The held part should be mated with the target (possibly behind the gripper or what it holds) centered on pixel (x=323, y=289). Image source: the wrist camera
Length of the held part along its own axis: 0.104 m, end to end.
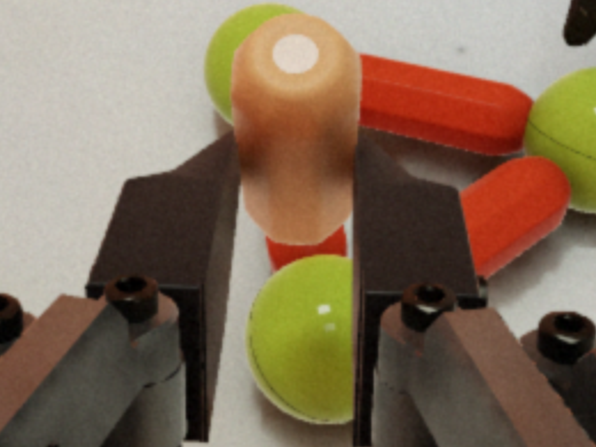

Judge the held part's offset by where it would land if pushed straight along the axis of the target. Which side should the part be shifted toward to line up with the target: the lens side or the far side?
the far side
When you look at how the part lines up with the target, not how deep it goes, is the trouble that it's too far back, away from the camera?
No
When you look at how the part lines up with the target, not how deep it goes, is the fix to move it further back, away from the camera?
Yes
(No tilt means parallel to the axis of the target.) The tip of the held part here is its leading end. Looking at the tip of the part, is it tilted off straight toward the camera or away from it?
Away
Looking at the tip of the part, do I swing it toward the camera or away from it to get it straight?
Toward
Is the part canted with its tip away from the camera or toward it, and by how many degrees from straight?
Tip away from the camera, 17°
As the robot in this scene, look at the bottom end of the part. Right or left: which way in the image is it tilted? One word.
left
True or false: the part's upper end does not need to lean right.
true
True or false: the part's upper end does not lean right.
false
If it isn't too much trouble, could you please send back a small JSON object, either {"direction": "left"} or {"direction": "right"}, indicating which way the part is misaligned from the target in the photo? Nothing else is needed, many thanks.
{"direction": "left"}
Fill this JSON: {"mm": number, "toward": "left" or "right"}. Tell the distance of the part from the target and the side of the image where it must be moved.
{"mm": 4, "toward": "right"}
